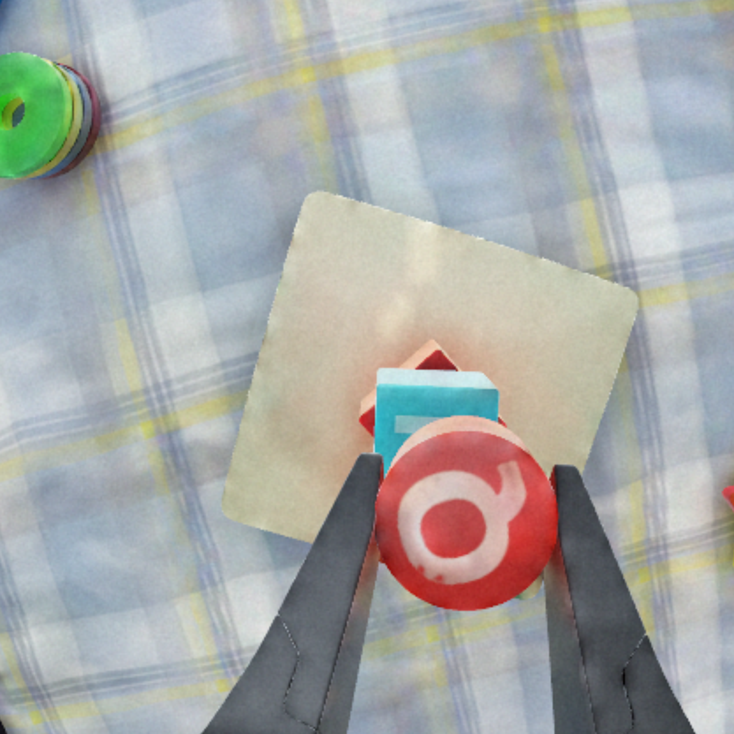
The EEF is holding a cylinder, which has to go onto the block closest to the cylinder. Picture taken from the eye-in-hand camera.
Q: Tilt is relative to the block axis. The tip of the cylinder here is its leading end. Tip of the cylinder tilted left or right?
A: Right
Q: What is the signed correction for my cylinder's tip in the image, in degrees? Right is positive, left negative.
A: -4°
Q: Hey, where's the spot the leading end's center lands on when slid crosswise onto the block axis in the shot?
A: (445,484)
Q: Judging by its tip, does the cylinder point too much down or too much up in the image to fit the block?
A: down
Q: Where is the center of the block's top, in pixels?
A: (435,447)
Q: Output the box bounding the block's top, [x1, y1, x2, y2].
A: [371, 383, 501, 509]
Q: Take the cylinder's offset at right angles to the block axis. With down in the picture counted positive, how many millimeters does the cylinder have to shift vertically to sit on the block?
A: -1.6 mm
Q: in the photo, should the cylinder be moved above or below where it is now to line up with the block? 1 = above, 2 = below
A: 1
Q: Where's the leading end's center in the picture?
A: (463,492)
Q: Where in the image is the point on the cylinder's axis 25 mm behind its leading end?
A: (466,519)
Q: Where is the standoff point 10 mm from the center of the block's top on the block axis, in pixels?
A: (438,457)
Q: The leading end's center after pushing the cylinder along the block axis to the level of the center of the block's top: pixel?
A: (450,454)
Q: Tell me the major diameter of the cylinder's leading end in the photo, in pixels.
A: 154 px
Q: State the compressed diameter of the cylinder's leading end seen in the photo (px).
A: 150 px
